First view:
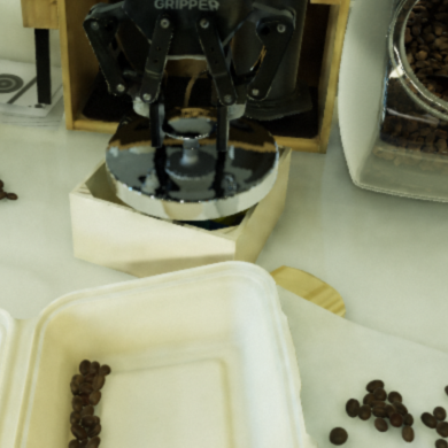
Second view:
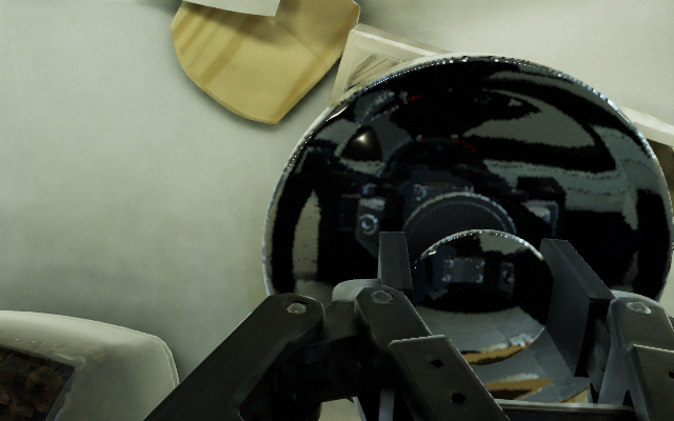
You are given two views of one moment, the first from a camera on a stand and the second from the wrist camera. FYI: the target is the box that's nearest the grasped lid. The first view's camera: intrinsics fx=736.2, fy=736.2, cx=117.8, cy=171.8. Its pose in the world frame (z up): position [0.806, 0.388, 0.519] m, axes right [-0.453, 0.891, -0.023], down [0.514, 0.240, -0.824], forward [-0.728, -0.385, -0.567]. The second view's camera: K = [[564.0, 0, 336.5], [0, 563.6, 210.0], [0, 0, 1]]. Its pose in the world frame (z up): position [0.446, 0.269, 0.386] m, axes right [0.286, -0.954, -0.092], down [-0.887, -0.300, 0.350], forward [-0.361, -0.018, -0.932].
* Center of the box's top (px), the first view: [184, 169]
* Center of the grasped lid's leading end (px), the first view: [191, 167]
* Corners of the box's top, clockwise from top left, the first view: [144, 113], [292, 147], [237, 242], [68, 193]
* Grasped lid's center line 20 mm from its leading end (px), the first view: [190, 145]
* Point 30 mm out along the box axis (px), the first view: [186, 136]
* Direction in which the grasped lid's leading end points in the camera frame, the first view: [0.07, 0.82, 0.57]
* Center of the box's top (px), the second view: [465, 263]
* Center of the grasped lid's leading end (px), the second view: [455, 245]
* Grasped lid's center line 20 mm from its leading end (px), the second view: [465, 270]
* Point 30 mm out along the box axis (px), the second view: [477, 305]
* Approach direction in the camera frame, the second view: [0.09, -0.35, 0.93]
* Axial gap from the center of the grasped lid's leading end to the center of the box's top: 10.7 mm
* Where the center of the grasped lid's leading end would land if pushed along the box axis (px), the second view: [452, 233]
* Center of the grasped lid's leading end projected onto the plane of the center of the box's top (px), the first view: [190, 179]

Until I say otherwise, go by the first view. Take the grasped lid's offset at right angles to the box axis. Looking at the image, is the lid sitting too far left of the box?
No

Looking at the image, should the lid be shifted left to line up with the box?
Yes

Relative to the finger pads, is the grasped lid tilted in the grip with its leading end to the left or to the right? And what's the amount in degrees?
0 degrees

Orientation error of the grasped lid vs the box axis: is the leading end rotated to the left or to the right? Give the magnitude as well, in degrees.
3 degrees right

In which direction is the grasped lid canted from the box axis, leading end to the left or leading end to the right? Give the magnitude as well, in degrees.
3 degrees right

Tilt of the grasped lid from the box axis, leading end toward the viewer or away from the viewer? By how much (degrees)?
1 degree away

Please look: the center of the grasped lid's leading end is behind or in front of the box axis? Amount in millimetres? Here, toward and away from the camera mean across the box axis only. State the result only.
12.3 mm in front

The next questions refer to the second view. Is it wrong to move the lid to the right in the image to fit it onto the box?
No

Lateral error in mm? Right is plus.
-1.7 mm
